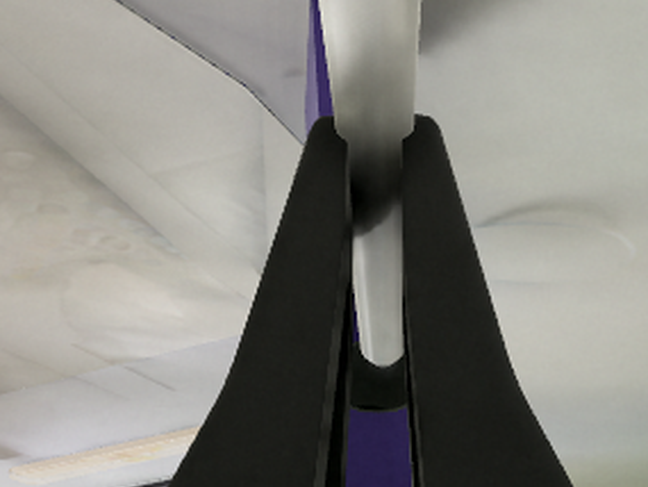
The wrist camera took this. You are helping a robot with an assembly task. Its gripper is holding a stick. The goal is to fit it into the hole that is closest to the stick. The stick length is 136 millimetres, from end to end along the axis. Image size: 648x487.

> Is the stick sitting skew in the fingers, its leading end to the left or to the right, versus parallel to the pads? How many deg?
0°

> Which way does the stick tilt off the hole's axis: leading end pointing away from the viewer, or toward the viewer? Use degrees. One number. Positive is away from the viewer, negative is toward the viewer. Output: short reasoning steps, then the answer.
Leading end at (383, 358)
50 mm back along its center line: (375, 130)
If it were straight, that would be at (422, 186)
The difference has a component of 47.8 px away from the viewer
At about 9.28 px/mm, that's 47.8 / 9.28 = 5.2 mm
Its tail end leans asin(5.2 / 50) = 6° that way, so its leading end points toward the viewer
Answer: -6

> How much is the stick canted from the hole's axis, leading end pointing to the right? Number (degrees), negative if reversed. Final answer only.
7

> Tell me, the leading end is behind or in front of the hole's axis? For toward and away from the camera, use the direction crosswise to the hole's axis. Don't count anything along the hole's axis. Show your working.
Leading end at (383, 358), hole at (377, 375)
Gap along the axis ≈ 12.6 mm
Pushed straight in, it lands at (376, 388)
Its miss has a component of 12.4 px toward the viewer
Scale that way ≈ 7.2 px/mm
Offset = 12.4 / 7.2 = 1.7 mm
Answer: In front
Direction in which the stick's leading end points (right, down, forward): [-0.01, 0.62, 0.79]
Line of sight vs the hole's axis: 18°
